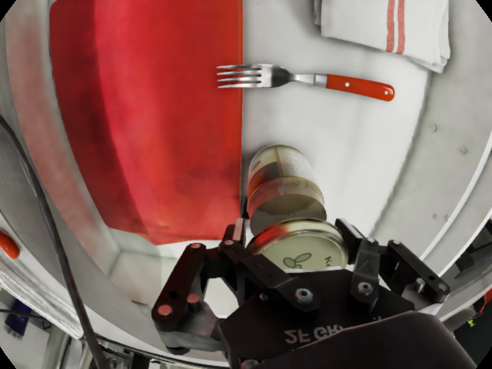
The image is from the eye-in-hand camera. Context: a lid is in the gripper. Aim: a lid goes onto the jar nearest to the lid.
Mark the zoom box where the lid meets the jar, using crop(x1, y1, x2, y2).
crop(220, 120, 410, 310)
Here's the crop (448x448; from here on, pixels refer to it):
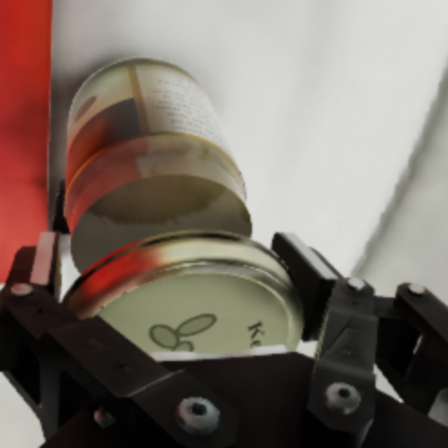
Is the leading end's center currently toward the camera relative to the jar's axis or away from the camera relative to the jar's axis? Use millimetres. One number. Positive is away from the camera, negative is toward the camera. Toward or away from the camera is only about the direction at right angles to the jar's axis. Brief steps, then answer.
Leading end at [178, 330], jar at [162, 247]
Gap along the axis ≈ 39.0 mm
Pushed straight on, it lands at [163, 239]
Its miss has a component of 7.8 px toward the camera
Scale that way ≈ 1.87 px/mm
Offset = 7.8 / 1.87 = 4.2 mm
Answer: -4.2
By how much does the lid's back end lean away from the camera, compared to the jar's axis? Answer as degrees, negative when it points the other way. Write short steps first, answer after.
If it were straight, the lid would be seen about 58° from end-on
It's seen about 48° from end-on
Its back end leans 58 - 48 = 10° toward the camera, so its leading end points away from the camera
Answer: -10
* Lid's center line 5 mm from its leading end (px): [180, 342]
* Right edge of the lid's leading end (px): [295, 302]
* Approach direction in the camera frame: [0.03, -0.58, 0.81]
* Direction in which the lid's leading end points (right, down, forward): [0.03, -0.43, 0.90]
